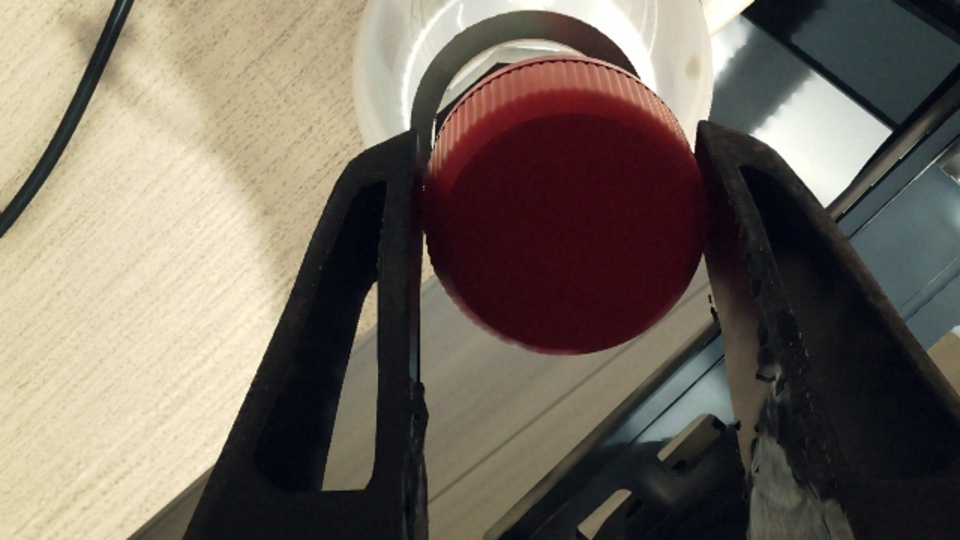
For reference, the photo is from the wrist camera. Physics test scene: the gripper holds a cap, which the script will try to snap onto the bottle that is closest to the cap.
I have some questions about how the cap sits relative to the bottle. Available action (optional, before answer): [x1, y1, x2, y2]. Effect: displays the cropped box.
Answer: [300, 0, 700, 400]
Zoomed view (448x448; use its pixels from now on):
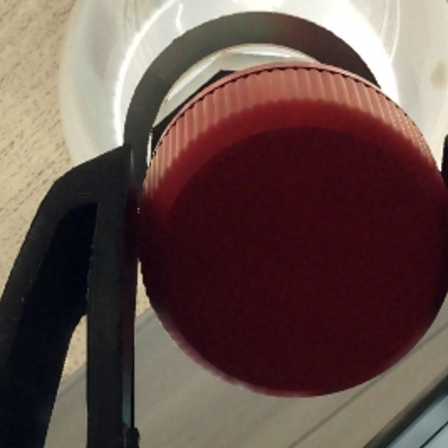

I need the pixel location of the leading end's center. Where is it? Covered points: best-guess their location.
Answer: x=289, y=206

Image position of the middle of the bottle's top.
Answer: x=256, y=180

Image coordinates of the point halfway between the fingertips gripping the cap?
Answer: x=290, y=187

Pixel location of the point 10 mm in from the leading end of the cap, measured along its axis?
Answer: x=294, y=238

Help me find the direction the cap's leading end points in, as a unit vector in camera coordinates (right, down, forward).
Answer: [0.01, -0.39, 0.92]

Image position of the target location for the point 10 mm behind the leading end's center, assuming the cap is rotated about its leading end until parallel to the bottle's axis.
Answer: x=290, y=233

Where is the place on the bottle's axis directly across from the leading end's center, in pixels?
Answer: x=256, y=196

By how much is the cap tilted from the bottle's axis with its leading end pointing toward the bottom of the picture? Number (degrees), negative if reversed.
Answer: -3

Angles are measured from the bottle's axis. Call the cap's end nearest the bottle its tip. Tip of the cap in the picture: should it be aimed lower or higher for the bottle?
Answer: lower

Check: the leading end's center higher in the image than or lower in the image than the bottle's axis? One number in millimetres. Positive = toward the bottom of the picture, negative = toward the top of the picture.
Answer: +1.1

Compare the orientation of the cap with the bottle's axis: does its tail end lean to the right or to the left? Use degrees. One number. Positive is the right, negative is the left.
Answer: +2

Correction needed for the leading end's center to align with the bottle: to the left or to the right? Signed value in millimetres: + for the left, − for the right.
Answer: +3.5

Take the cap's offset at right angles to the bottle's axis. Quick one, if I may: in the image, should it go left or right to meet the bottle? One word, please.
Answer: left
